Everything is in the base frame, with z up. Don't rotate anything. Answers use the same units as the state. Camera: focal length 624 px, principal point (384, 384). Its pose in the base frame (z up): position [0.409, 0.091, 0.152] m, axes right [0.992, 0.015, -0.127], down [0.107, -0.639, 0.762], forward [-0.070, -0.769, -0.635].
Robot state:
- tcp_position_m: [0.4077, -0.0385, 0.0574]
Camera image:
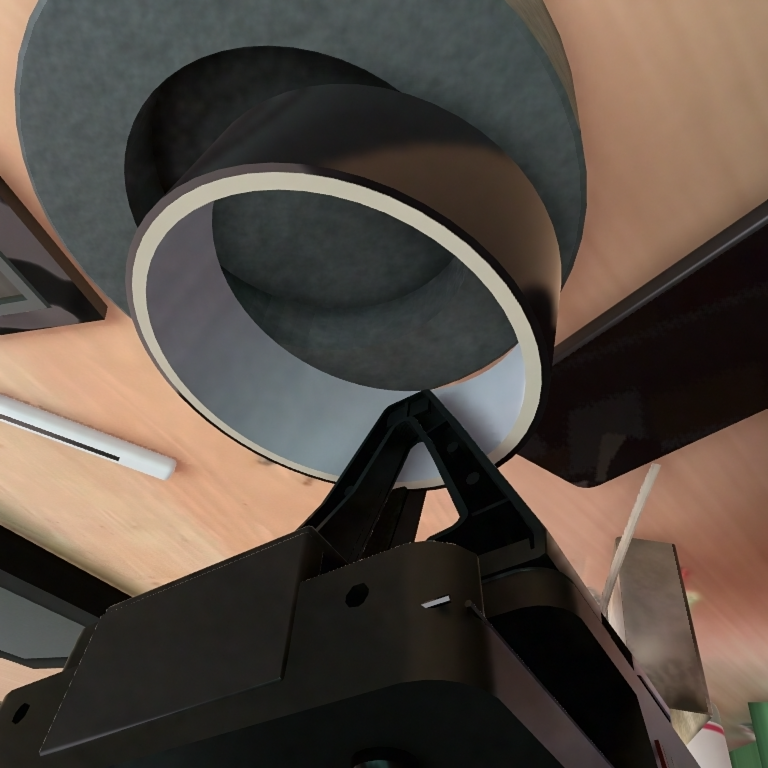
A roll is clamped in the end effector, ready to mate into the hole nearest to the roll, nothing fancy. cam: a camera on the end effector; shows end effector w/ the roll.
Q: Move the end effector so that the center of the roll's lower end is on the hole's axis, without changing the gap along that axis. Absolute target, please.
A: [0.3886, -0.0384, 0.0574]
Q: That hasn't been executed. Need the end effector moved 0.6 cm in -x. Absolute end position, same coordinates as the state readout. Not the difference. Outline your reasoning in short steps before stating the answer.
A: Now at [0.4077, -0.0385, 0.0574]
Move by [-0.0060, 0.0000, 0.0000]
x: 0.4077 - 0.0060 = 0.4017
y: -0.0385 + 0.0000 = -0.0385
z: 0.0574 + 0.0000 = 0.0574
Answer: [0.4017, -0.0385, 0.0574]
